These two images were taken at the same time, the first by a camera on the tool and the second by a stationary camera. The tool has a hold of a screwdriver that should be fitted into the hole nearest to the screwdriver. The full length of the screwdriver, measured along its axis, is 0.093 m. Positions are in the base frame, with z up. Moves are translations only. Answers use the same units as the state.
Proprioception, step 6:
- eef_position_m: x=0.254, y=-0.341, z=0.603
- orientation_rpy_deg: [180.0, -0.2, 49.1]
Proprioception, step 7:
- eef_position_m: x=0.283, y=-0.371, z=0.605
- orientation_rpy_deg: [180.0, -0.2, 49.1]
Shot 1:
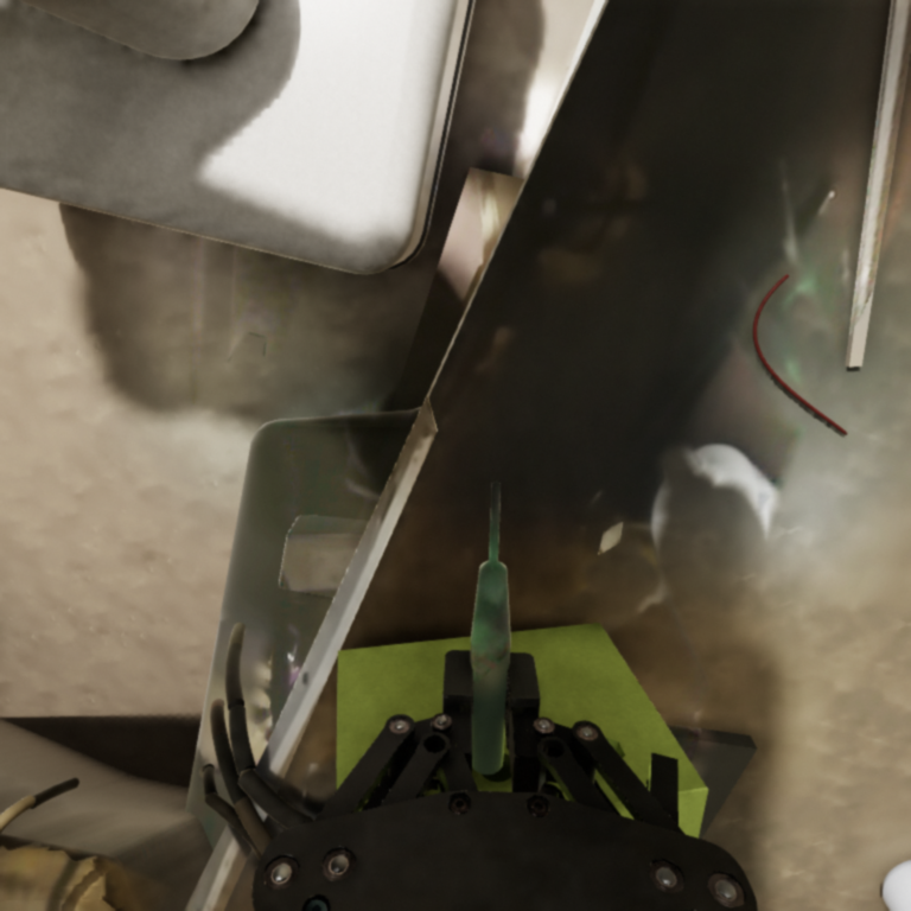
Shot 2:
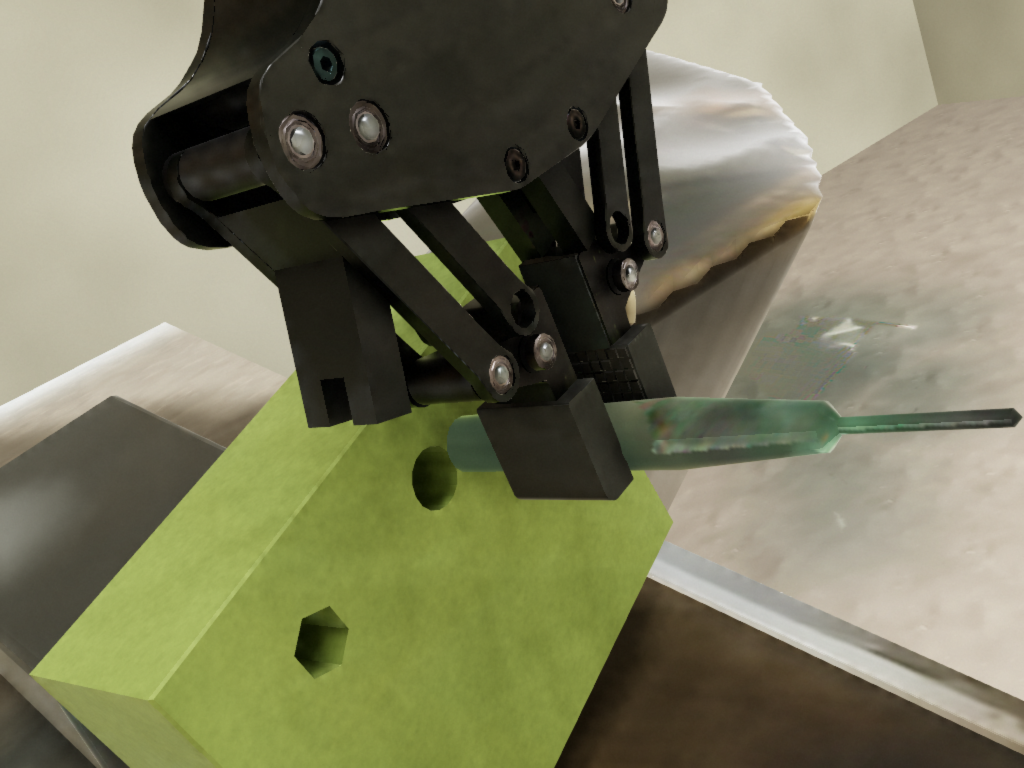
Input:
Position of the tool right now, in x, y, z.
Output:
x=0.283, y=-0.371, z=0.605
